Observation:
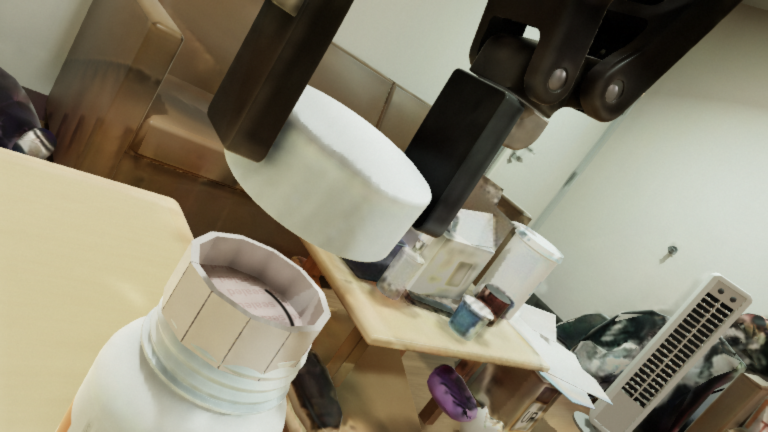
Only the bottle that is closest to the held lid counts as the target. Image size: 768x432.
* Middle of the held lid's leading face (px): (312, 194)
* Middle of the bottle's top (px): (263, 279)
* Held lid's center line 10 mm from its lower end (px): (336, 161)
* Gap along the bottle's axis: 25.4 mm
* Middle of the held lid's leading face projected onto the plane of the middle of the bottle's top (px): (257, 280)
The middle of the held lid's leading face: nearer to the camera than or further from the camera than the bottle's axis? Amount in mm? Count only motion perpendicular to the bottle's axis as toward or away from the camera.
Nearer, 2.3 mm
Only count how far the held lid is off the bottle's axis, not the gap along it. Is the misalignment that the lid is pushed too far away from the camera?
No
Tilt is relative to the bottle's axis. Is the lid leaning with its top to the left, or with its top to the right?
Top to the right
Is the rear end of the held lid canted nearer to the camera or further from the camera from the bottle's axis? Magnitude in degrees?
Nearer, 5 degrees
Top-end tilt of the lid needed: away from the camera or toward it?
The top end needs tilting 5° away from the camera.
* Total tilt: 6 degrees
